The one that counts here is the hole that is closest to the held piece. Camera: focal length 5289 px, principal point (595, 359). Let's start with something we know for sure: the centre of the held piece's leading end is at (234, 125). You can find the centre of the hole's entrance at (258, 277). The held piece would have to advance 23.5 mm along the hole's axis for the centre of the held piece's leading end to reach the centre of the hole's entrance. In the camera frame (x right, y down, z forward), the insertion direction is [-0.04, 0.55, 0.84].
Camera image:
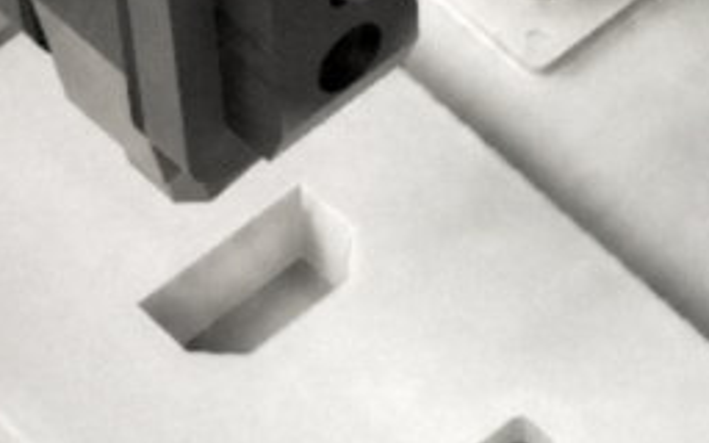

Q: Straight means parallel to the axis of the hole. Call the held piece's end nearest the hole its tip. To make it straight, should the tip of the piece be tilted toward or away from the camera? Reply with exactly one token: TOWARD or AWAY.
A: TOWARD

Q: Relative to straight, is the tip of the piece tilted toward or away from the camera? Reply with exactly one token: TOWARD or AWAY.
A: AWAY

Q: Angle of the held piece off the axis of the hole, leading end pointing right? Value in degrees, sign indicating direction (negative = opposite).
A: 8.8

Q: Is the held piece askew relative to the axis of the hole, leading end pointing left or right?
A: Right

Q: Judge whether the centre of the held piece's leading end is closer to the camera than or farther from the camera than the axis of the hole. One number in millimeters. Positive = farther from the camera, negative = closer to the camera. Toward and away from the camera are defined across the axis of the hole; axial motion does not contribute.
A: -1

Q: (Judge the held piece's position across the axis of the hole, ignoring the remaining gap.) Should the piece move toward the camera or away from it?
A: away
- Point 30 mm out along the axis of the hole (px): (252, 69)
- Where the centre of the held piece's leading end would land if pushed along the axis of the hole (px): (240, 286)
